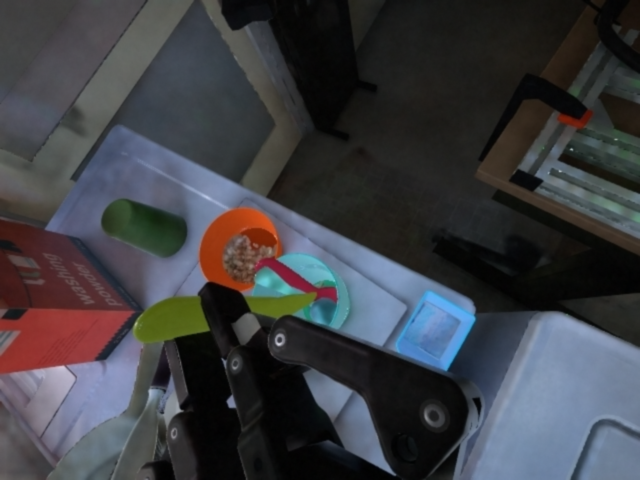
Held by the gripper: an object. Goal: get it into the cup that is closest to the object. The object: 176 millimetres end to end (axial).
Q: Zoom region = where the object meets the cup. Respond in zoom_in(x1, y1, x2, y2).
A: zoom_in(200, 220, 400, 420)
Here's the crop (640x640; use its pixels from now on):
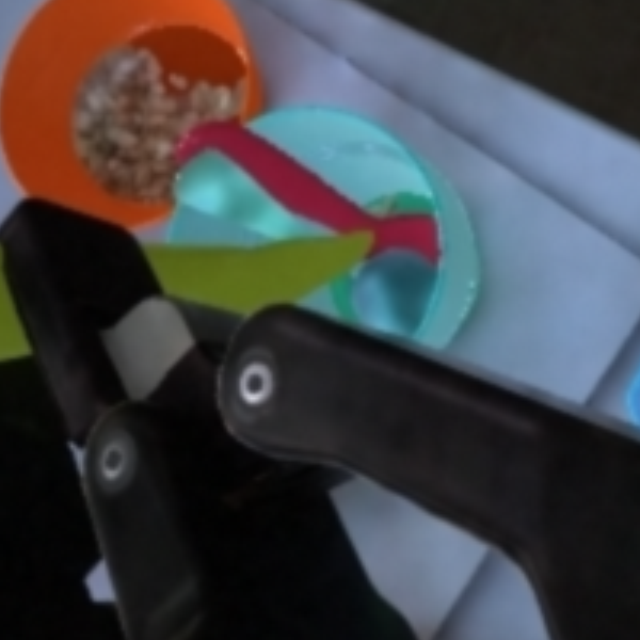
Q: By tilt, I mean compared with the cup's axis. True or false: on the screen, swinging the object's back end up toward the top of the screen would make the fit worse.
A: False
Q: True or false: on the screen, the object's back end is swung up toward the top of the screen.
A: False
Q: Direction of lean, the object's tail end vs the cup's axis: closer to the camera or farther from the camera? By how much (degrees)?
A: Farther, 4.0°
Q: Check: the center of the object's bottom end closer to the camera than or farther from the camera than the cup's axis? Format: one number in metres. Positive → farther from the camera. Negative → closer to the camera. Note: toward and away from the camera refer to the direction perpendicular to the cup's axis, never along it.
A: -0.021
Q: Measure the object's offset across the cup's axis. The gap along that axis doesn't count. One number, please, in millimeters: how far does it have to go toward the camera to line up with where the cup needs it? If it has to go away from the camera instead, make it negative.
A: -21 mm
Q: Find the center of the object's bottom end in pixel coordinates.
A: [364, 254]
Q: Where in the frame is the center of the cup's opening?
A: [301, 250]
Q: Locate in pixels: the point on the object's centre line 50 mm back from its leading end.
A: [290, 261]
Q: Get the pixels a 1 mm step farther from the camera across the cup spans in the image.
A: 3.2
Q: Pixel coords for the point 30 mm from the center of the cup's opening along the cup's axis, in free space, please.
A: [264, 242]
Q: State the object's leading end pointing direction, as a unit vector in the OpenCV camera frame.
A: [0.33, 0.15, 0.93]
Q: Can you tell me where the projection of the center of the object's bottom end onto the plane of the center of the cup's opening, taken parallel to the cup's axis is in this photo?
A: [371, 256]
